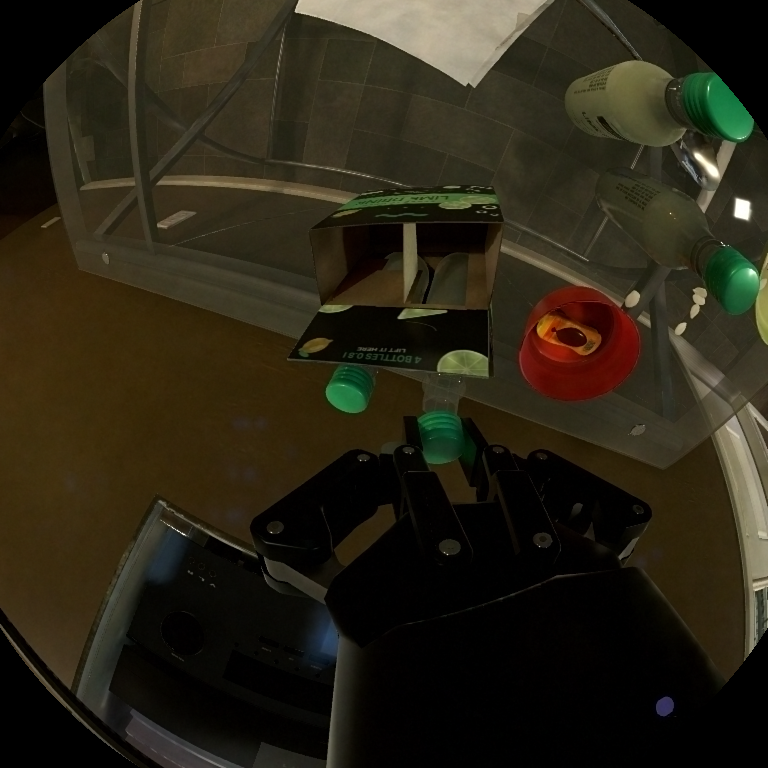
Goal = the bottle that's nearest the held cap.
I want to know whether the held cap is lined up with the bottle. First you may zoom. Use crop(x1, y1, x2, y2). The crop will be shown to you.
crop(380, 370, 480, 470)
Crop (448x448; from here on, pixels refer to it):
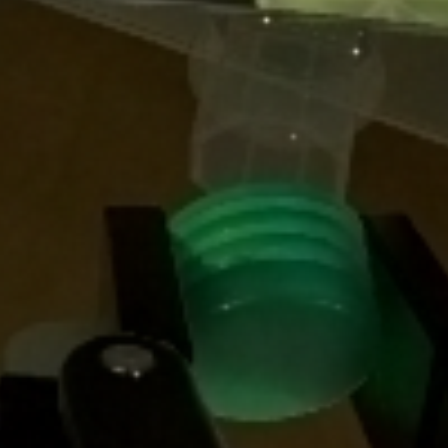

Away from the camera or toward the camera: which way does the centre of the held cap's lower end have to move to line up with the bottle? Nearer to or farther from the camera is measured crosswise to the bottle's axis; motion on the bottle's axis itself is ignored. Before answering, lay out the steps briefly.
Leading end at (258, 249), bottle at (268, 169)
Gap along the axis ≈ 8.6 mm
Pushed straight on, it lands at (269, 193)
Its miss has a component of 23.4 px away from the camera
Scale that way ≈ 5.14 px/mm
Offset = 23.4 / 5.14 = 4.6 mm
Final answer: Toward

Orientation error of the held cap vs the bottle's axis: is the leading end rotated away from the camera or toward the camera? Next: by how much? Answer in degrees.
4 deg away

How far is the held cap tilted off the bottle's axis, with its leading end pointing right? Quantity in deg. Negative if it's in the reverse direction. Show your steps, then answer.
Leading end at (258, 249)
10 mm back along its center line: (267, 316)
If it were straight, that would be at (244, 318)
The difference has a component of 21.6 px right
At about 8.65 px/mm, that's 21.6 / 8.65 = 2.5 mm
Its rear end leans asin(2.5 / 10) = 14° that way, so its leading end points left
Final answer: -14

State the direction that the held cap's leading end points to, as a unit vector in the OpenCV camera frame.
[0.01, -0.69, 0.73]
